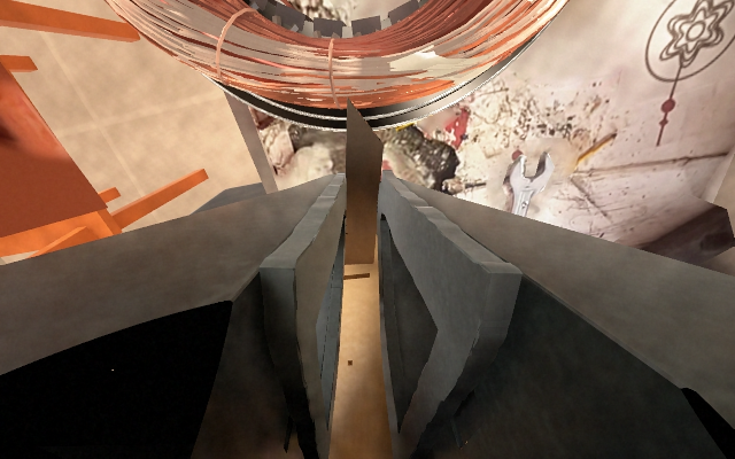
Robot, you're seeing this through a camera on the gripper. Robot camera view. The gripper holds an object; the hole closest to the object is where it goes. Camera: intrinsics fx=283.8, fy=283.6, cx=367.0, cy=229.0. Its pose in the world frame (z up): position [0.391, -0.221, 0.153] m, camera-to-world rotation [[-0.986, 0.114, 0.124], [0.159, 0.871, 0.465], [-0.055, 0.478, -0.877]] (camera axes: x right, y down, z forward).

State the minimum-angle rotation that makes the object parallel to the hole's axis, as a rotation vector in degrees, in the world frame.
[3, 3, 11]

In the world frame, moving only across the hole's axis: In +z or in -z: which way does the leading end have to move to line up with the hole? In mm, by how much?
3.2 mm +z

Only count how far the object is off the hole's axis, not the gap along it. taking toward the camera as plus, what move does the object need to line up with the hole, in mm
+2.5 mm

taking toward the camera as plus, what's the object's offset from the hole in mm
-2.5 mm

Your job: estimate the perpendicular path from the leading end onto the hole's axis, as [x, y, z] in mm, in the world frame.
[2.7, 1.0, 3.2]

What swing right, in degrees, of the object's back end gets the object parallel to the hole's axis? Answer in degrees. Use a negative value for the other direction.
-10

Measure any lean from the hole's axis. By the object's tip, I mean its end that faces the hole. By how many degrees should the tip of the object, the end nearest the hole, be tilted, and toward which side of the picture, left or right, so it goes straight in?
10° to the right

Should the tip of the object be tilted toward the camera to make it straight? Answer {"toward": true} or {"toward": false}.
{"toward": true}

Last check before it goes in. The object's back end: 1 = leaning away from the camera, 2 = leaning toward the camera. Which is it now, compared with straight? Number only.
2

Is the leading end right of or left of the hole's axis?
right

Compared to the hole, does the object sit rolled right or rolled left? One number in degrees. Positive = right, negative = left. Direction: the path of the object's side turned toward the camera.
4

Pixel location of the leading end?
(358, 263)

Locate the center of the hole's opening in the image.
(353, 276)

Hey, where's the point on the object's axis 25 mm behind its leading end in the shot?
(359, 220)

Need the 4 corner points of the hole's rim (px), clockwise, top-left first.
(337, 276), (369, 273), (369, 277), (337, 280)

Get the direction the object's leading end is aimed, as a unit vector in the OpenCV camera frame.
[-0.04, 0.66, 0.75]

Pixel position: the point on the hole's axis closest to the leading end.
(351, 270)

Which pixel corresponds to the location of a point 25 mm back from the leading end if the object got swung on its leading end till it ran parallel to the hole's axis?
(344, 217)

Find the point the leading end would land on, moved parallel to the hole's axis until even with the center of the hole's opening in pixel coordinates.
(360, 269)
